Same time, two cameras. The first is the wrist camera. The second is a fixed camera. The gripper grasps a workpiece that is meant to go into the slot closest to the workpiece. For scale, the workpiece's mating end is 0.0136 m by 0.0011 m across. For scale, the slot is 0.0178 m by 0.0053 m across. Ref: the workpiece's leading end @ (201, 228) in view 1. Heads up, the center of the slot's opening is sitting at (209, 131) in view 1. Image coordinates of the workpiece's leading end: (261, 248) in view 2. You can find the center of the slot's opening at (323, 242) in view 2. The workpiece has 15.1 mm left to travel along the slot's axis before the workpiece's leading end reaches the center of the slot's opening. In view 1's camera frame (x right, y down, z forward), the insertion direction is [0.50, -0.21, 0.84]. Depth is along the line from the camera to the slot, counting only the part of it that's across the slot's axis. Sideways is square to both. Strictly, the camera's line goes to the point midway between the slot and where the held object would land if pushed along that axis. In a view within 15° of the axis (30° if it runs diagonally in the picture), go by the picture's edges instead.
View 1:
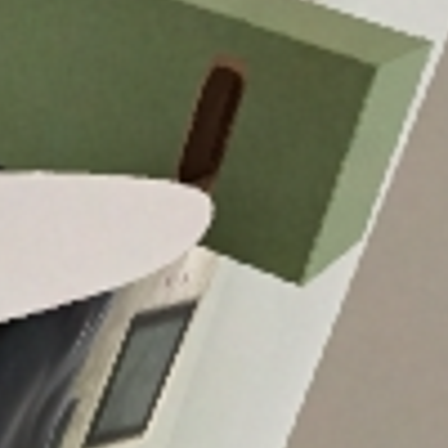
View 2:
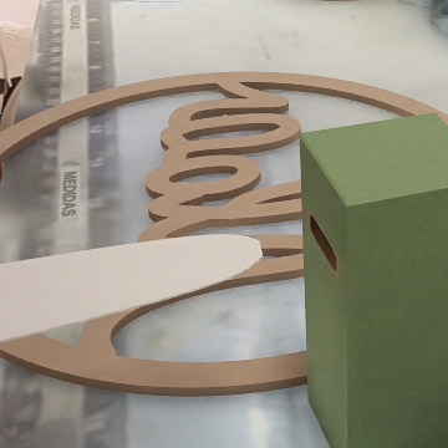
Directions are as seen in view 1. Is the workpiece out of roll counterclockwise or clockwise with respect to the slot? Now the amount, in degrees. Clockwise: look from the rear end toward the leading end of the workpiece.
13.1 degrees clockwise
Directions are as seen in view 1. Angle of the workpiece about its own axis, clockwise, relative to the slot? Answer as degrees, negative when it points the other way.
13.1
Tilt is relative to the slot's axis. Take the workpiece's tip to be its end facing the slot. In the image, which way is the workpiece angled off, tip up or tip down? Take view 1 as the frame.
Tip down
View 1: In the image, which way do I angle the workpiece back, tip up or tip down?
Tip up
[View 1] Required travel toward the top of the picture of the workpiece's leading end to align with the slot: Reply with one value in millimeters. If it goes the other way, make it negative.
11
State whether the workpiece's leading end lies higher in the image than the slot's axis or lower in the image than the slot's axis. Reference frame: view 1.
Lower
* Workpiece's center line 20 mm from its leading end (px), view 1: (132, 237)
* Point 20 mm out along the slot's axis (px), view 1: (153, 155)
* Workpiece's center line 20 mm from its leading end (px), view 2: (156, 270)
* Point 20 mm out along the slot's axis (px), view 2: (228, 261)
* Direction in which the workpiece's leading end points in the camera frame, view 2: [0.95, -0.20, 0.25]
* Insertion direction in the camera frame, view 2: [0.90, -0.18, 0.39]
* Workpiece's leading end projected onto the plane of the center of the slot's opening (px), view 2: (334, 234)
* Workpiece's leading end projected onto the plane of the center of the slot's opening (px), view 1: (240, 205)
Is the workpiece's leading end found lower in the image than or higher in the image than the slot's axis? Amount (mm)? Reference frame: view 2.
1 mm higher
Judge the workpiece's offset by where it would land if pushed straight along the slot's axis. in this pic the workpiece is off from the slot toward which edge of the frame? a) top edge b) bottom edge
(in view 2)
a
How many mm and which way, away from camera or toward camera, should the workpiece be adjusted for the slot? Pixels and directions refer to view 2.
11 mm away from the camera.
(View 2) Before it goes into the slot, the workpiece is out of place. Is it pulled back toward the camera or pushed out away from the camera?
Pulled back
